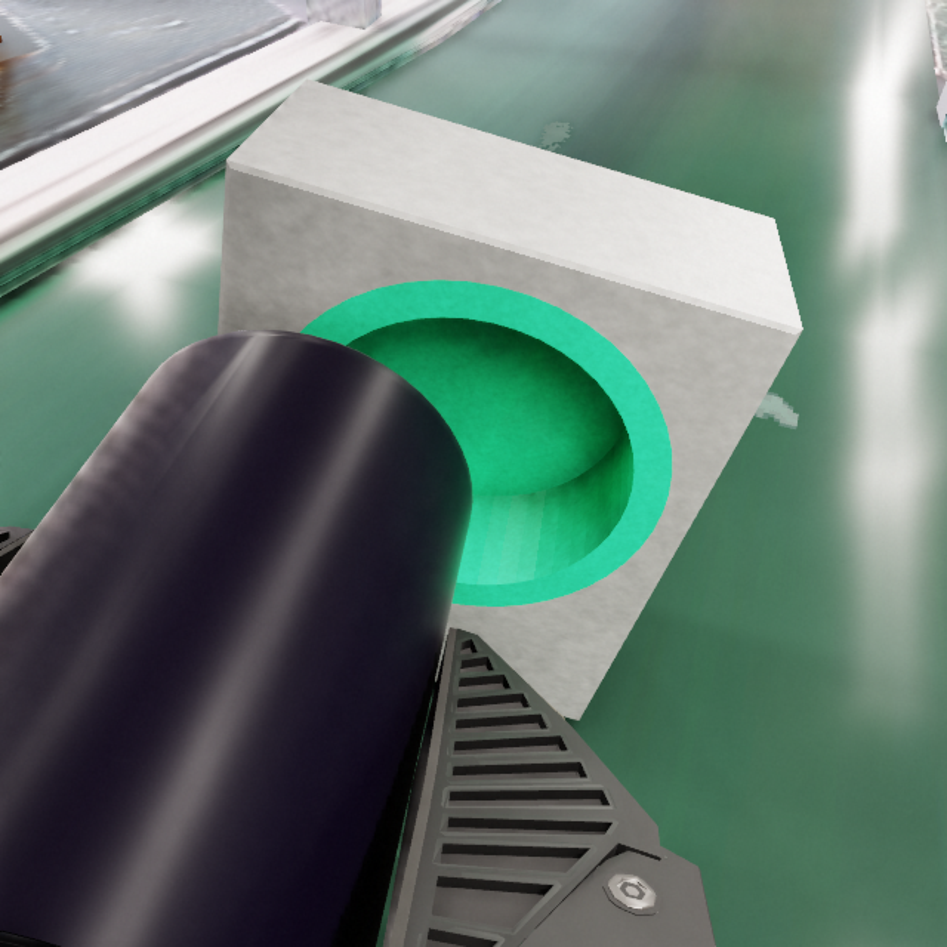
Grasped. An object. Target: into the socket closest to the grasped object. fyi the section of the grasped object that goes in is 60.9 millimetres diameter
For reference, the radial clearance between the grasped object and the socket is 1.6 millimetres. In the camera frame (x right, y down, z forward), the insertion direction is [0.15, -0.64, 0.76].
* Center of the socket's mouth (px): (461, 467)
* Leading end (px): (304, 476)
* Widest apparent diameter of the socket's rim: 342 px
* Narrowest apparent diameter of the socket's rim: 260 px
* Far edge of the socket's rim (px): (415, 572)
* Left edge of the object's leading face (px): (136, 417)
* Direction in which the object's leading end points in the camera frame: [0.15, -0.65, 0.75]
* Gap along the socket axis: 12.7 mm
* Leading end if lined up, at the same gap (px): (450, 512)
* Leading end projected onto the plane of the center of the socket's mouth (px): (324, 433)
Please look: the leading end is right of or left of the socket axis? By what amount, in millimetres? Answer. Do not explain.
Left, 26.4 mm
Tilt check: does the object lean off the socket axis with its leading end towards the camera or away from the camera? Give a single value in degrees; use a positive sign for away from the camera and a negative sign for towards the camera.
-1
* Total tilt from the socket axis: 1°
